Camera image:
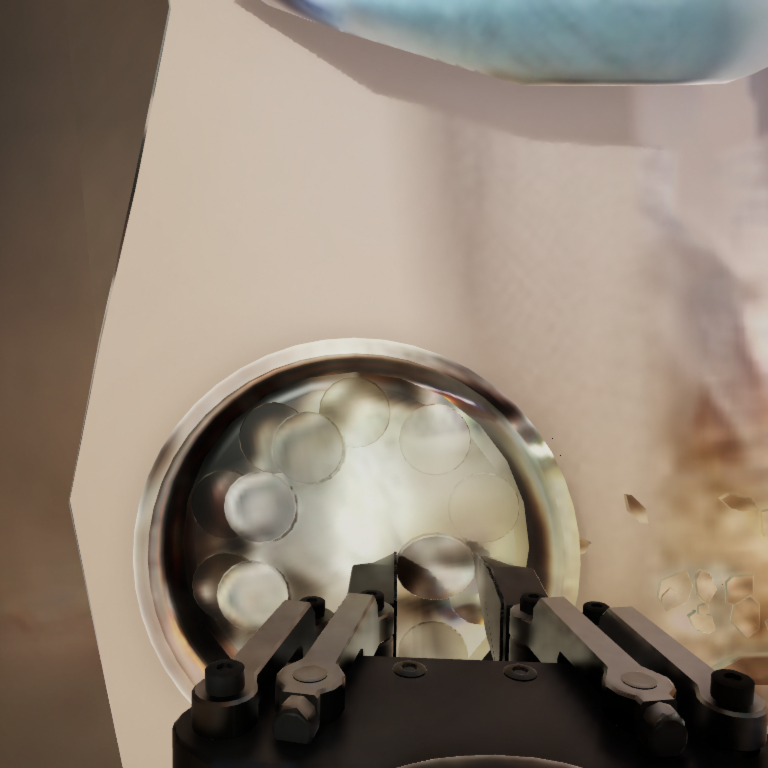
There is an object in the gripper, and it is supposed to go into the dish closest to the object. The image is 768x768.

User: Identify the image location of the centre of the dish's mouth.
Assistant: (354, 562)
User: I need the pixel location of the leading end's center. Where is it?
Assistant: (435, 564)
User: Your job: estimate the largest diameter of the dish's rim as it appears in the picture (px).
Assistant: 417 px
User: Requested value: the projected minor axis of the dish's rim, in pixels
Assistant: 406 px
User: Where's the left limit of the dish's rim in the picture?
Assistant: (148, 548)
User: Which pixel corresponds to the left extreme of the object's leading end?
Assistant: (395, 562)
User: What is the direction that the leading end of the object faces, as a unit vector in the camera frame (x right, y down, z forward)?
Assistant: [0.02, -0.41, 0.91]
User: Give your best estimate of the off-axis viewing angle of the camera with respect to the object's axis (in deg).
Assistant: 38.2°
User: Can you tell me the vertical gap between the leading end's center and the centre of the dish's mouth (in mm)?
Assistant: 14.7 mm
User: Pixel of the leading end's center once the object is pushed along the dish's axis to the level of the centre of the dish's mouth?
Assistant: (433, 551)
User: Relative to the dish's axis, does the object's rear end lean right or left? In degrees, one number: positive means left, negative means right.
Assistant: -1.6
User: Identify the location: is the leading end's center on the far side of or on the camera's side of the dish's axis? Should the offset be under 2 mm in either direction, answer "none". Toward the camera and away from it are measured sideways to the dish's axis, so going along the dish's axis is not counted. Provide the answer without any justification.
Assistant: camera's side
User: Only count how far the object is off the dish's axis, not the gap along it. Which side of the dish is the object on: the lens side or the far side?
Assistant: the lens side
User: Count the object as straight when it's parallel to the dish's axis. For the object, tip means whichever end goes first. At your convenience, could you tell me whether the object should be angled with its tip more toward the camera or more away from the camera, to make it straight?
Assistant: Away
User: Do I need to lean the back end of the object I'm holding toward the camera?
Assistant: Yes.
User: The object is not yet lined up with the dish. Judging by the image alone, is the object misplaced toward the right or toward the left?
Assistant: Toward the right
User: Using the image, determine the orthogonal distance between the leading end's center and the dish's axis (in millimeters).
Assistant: 26.4 mm
